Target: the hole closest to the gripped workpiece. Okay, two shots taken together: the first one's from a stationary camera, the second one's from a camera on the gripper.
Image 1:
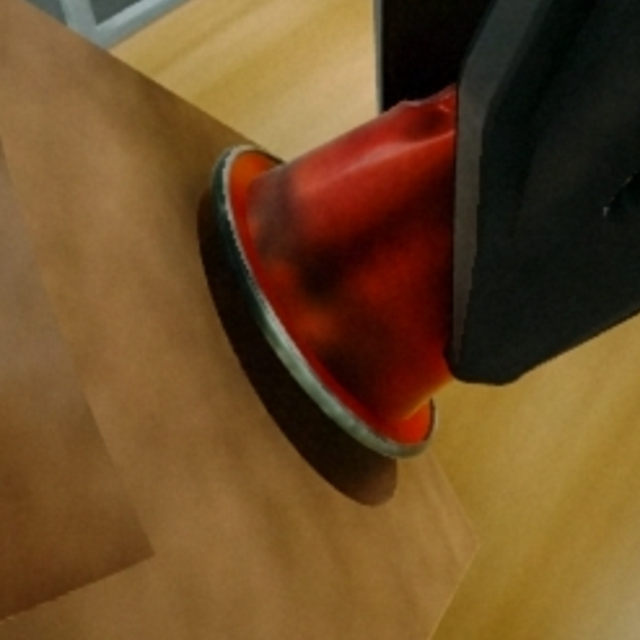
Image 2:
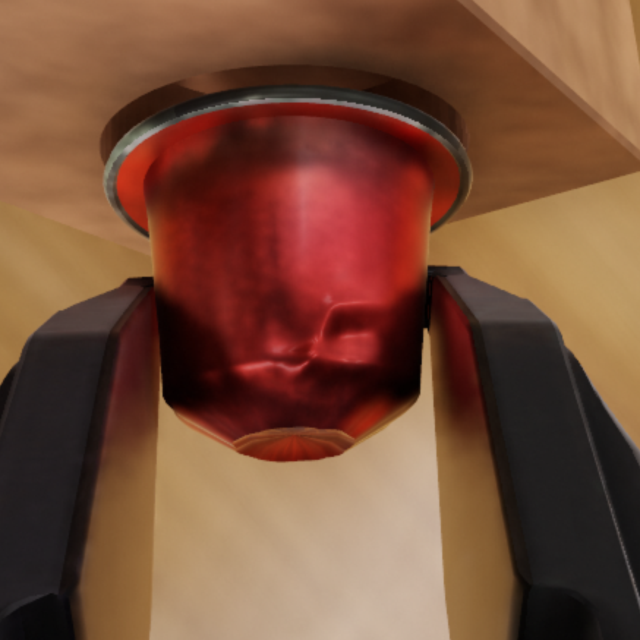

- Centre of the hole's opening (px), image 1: (306, 339)
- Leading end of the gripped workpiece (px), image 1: (325, 301)
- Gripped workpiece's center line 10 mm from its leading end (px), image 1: (404, 250)
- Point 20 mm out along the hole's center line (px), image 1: (469, 252)
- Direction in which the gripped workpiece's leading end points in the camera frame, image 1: [-0.84, 0.53, 0.11]
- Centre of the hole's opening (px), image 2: (286, 154)
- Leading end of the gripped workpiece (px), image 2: (289, 181)
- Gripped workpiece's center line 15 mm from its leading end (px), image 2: (292, 317)
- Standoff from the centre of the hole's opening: 4.6 mm
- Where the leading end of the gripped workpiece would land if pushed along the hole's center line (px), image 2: (288, 140)
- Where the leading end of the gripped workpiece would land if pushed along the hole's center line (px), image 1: (289, 321)
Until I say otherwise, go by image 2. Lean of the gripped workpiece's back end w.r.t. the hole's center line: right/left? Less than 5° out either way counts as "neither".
neither
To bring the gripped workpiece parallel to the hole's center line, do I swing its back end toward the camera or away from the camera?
Away
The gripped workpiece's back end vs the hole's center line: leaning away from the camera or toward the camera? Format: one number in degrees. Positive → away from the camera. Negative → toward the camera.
-6
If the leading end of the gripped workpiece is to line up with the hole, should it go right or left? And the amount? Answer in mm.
Left, 0.3 mm
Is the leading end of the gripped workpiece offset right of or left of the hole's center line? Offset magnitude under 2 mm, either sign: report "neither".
neither
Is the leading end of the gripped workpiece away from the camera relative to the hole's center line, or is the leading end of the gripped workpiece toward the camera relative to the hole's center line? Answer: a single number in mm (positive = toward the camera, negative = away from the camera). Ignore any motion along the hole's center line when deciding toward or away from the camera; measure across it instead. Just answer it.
3.3
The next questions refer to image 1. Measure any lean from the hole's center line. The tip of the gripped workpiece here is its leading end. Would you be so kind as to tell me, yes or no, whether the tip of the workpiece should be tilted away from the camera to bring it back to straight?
No
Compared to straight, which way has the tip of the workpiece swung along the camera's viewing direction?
Away from the camera
